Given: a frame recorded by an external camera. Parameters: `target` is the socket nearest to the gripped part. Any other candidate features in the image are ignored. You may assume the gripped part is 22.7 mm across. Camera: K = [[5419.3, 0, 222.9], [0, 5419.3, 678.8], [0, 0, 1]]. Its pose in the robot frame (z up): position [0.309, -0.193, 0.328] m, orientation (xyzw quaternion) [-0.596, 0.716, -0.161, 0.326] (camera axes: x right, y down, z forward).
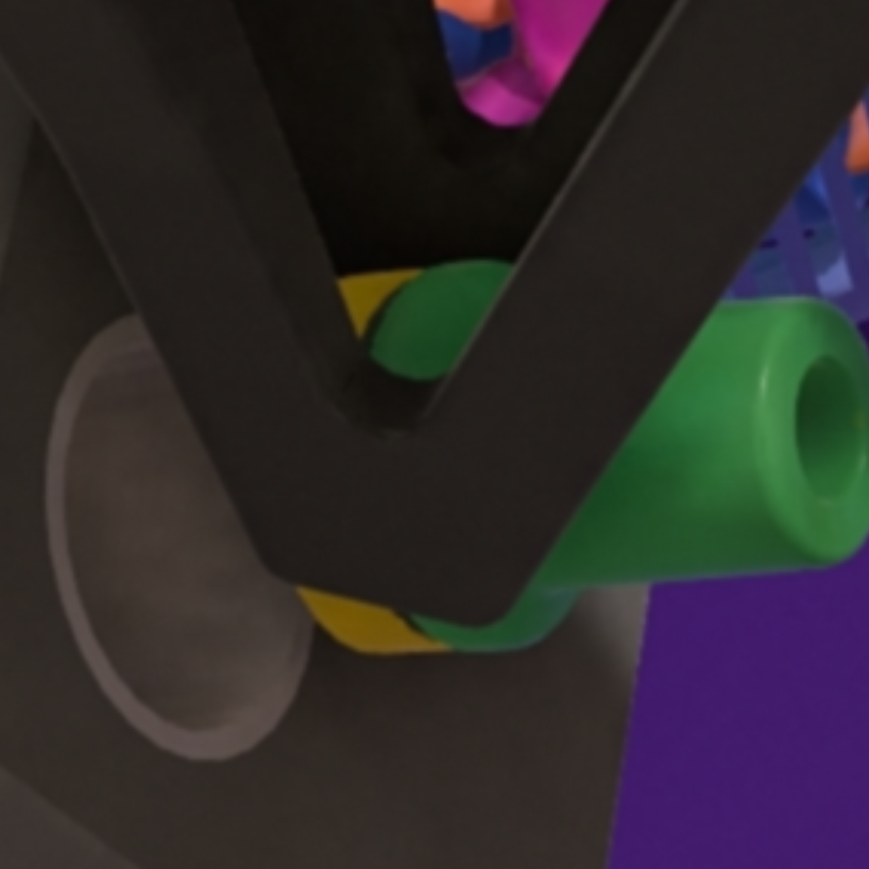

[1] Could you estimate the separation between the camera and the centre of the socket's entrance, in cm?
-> 31.9 cm
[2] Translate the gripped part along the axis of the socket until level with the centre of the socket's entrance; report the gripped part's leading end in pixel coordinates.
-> [271, 482]
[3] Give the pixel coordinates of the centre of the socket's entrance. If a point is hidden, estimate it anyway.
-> [185, 535]
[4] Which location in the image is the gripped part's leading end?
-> [362, 465]
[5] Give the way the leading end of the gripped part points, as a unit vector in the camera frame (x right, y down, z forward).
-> [-0.83, 0.04, 0.56]
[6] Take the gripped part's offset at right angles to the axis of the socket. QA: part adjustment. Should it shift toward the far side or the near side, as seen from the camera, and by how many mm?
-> Near side, 9.7 mm
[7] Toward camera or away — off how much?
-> 9.7 mm away from the camera.
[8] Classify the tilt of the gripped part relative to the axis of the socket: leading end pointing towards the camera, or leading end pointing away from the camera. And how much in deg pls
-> 1.0° towards
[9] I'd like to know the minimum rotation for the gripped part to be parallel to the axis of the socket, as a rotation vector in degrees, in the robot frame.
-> [-4, 2, 3]
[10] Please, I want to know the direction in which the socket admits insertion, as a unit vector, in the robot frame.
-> [0.34, 0.90, -0.29]
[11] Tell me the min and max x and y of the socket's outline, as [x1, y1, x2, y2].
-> [63, 340, 300, 731]
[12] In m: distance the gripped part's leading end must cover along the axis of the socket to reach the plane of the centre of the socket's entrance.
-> 0.0067 m
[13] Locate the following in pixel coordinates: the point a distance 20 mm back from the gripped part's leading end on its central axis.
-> [656, 443]
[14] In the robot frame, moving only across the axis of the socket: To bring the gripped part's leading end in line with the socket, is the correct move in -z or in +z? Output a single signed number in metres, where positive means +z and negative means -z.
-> 0.0051
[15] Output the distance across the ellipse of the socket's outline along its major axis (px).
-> 398
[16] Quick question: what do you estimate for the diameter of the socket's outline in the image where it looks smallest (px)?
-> 229
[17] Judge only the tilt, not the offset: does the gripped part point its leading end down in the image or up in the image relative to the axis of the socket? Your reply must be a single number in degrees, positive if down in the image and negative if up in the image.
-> -5.5
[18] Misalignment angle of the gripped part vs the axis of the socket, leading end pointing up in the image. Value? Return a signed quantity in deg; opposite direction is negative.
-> 5.5
